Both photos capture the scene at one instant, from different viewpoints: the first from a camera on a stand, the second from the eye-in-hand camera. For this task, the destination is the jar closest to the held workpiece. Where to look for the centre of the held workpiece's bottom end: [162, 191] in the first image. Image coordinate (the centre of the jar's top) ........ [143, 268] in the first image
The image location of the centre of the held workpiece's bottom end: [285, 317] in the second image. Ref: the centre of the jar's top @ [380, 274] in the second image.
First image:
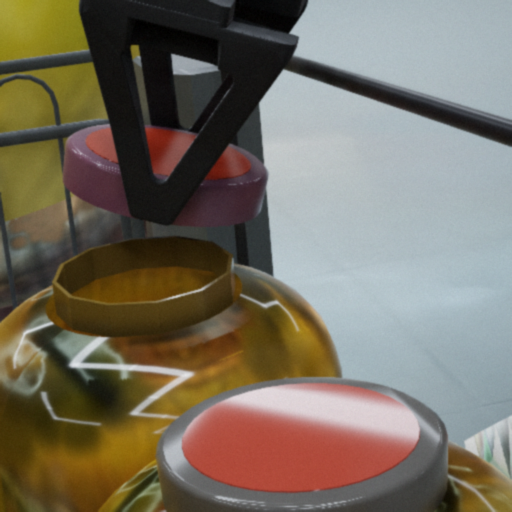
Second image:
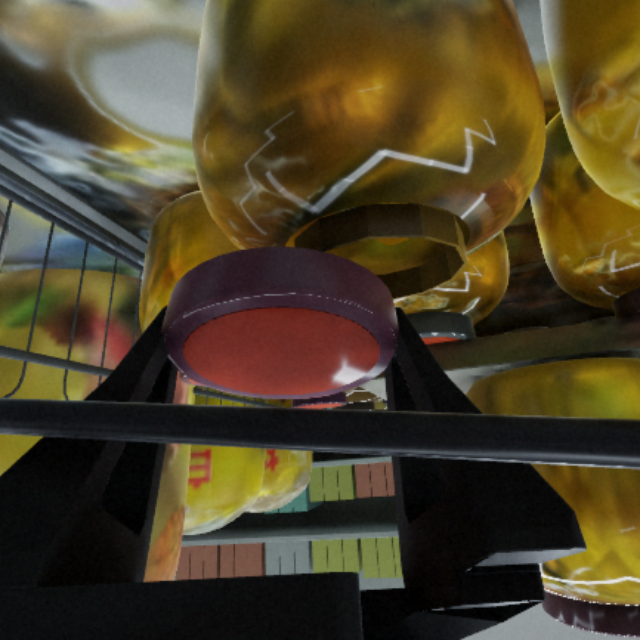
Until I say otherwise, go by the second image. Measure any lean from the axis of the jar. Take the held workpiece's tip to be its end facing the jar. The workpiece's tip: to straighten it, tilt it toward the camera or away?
Toward, by 14°.

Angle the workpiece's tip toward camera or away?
toward

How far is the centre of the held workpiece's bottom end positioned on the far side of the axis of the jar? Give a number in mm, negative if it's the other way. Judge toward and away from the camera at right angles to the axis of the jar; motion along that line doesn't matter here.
-7.7

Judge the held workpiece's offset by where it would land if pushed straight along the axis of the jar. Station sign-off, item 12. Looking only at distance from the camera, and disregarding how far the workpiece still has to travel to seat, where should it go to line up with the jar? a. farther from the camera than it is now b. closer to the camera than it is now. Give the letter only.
a

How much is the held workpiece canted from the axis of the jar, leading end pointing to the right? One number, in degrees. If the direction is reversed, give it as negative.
+1

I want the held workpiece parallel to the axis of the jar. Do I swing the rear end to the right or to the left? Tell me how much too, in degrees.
1° right
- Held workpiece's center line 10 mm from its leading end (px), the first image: [166, 165]
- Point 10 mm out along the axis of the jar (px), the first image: [140, 241]
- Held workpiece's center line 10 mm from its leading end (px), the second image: [284, 344]
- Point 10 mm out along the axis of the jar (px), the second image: [383, 300]
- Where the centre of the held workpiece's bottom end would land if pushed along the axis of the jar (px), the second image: [284, 273]
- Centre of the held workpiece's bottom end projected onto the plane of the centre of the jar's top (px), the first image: [166, 232]

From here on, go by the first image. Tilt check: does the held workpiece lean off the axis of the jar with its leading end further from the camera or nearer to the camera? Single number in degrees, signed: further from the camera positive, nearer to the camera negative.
0

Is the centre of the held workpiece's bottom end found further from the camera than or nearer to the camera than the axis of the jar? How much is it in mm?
33.5 mm further

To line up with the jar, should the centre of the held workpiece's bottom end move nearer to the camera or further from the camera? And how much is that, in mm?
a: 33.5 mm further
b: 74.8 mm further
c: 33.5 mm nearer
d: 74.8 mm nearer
c
